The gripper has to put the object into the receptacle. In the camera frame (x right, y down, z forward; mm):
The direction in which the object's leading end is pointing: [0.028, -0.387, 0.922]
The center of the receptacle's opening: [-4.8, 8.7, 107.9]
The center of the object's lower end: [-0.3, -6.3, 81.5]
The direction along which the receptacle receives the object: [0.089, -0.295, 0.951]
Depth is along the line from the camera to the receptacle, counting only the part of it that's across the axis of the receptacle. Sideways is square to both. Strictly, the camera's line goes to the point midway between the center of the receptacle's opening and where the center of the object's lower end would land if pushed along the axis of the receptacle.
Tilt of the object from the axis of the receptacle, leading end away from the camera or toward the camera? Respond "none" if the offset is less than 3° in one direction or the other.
toward
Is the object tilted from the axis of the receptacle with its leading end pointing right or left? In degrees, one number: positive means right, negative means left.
-5
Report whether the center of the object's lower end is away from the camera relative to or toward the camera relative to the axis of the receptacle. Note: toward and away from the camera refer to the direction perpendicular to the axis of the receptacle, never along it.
toward
